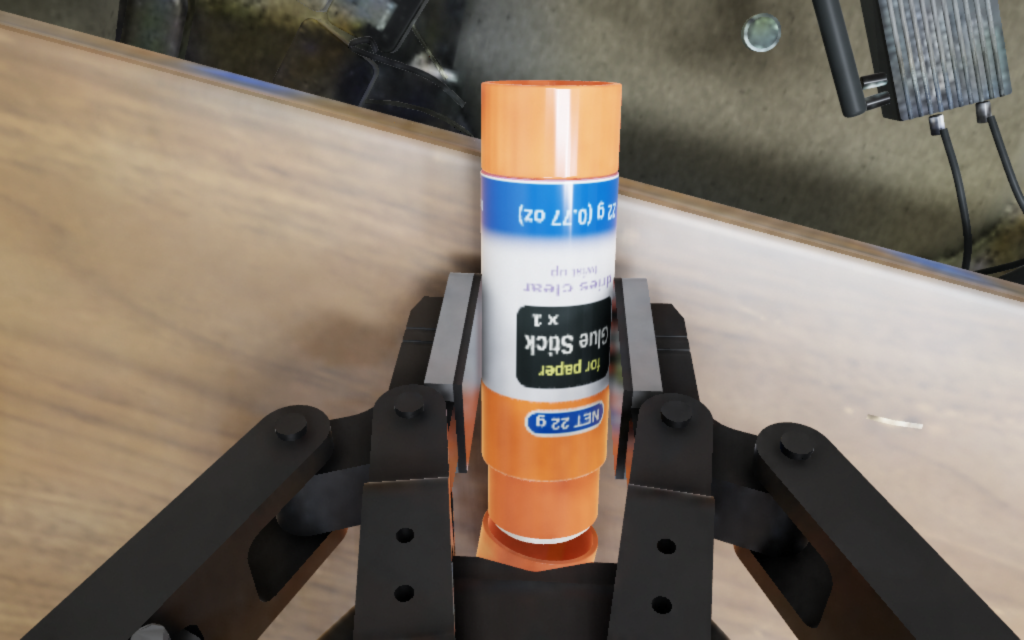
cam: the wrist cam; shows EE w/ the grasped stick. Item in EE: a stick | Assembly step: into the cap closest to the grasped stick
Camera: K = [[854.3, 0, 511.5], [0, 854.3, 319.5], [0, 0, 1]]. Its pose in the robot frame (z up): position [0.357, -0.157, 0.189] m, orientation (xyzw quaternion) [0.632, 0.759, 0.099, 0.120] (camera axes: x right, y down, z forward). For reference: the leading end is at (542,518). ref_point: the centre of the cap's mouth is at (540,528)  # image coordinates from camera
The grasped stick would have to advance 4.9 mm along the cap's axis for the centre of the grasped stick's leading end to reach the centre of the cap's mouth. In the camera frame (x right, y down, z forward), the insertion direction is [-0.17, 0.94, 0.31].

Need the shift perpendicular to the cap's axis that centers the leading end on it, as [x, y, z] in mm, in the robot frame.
[0.0, 0.4, -3.8]

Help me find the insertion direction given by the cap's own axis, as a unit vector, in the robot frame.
[1.00, 0.00, 0.00]

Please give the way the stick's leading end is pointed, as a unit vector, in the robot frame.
[0.99, 0.17, 0.00]
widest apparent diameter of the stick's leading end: 100 px
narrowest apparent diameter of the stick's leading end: 52 px

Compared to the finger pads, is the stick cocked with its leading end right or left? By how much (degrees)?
0°

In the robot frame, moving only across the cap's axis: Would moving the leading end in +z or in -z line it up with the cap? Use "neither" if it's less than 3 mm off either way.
-z
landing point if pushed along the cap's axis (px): (538,537)
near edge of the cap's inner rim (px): (534,558)
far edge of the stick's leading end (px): (547,494)
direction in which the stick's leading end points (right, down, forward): [-0.01, 0.95, 0.30]

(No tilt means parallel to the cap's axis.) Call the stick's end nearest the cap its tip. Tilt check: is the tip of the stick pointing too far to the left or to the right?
right

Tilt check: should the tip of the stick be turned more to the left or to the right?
left

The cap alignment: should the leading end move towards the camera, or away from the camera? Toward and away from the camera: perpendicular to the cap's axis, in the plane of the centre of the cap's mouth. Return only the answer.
away
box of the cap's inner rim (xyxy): [487, 500, 593, 560]
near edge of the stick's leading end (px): (536,546)
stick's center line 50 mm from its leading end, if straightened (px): (586,312)
